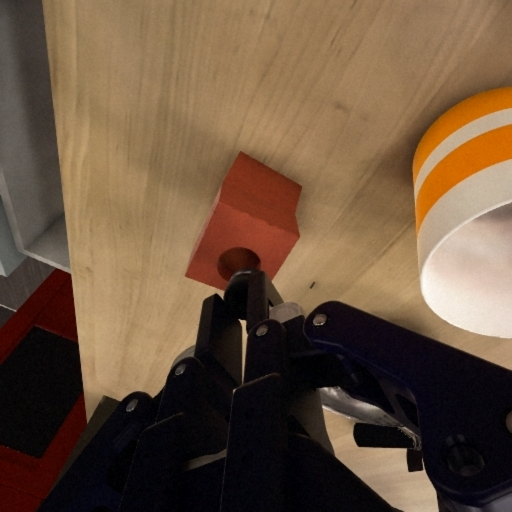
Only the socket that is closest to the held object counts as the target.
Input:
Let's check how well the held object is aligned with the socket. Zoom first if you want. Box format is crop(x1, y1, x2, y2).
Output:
crop(170, 230, 300, 360)
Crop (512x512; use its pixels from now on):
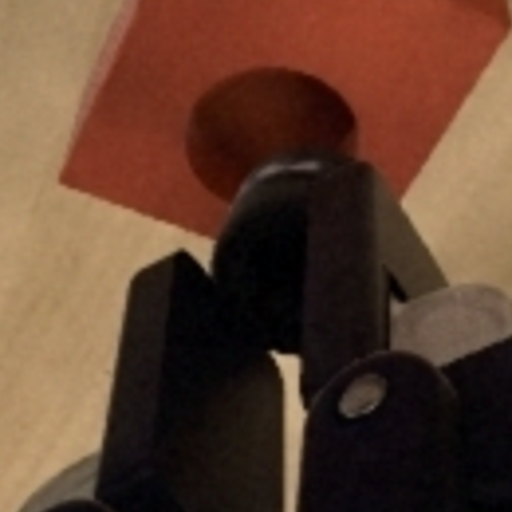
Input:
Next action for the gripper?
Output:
Tilt the held object's rear end 6 degrees to the right and 14 degrees away from the viewer, pivoting on its leading end. Shift the held object 0.56 cm to the left and 0.21 cm toward the viewer. Then push it straight in.
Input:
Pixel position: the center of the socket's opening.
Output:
[272, 143]
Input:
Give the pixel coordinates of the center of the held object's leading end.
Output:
[312, 223]
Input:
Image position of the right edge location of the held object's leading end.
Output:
[394, 230]
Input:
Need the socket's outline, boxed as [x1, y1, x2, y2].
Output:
[184, 67, 360, 213]
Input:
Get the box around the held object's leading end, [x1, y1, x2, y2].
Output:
[233, 146, 393, 296]
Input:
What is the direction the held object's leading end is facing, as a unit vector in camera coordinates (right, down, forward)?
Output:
[0.09, -0.32, 0.94]
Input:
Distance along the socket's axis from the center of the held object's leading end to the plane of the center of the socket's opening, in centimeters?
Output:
1.38 cm
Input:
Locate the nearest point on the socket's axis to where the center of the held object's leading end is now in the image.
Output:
[268, 207]
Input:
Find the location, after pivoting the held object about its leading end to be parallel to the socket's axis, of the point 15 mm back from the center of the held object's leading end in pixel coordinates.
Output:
[311, 304]
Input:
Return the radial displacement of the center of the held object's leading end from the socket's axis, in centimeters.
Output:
0.60 cm
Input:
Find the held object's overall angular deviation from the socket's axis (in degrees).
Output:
16 degrees
